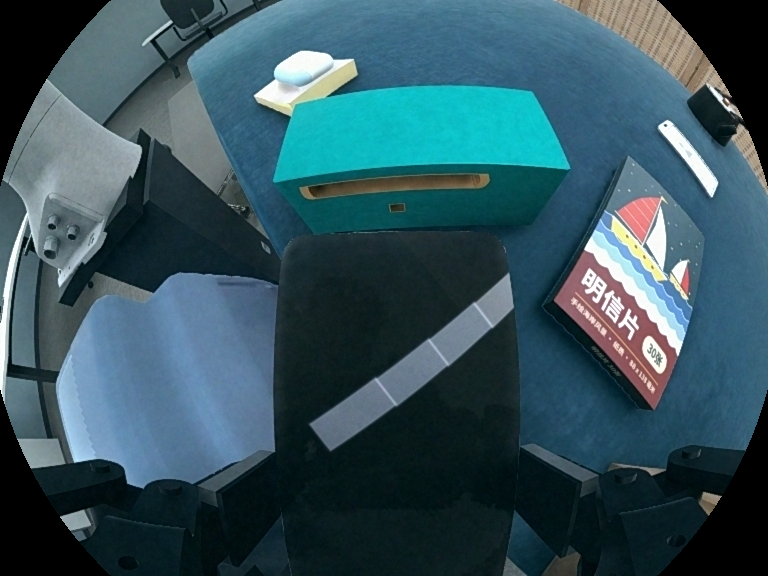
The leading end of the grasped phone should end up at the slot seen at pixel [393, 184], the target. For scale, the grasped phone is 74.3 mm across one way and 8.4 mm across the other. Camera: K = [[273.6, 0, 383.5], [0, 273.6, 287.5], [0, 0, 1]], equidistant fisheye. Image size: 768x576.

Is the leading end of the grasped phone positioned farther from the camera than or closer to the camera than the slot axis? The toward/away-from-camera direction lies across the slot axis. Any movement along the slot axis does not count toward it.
Closer
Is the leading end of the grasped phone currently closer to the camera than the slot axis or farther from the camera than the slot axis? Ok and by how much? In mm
15.1 mm closer
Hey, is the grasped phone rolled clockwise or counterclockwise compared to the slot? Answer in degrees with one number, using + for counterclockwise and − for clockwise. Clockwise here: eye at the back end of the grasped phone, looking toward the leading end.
-6.0
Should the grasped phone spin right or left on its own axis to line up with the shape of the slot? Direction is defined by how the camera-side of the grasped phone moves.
Left
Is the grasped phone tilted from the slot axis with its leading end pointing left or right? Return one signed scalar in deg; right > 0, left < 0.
-0.4
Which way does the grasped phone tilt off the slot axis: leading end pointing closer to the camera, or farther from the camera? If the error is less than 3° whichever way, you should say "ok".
ok
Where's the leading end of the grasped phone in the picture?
(394, 234)
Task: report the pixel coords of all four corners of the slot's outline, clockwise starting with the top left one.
(306, 186), (482, 174), (478, 187), (314, 198)
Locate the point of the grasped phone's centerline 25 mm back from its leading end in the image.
(396, 310)
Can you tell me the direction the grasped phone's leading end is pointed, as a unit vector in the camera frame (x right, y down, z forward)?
[-0.01, -0.96, 0.28]
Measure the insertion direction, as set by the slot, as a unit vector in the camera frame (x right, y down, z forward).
[0.00, -0.97, 0.26]
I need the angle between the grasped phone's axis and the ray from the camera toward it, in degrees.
62.6
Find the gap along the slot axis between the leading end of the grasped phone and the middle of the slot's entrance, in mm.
32.3
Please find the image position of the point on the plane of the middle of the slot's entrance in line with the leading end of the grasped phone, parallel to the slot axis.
(392, 161)
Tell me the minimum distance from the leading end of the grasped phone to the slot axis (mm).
15.1
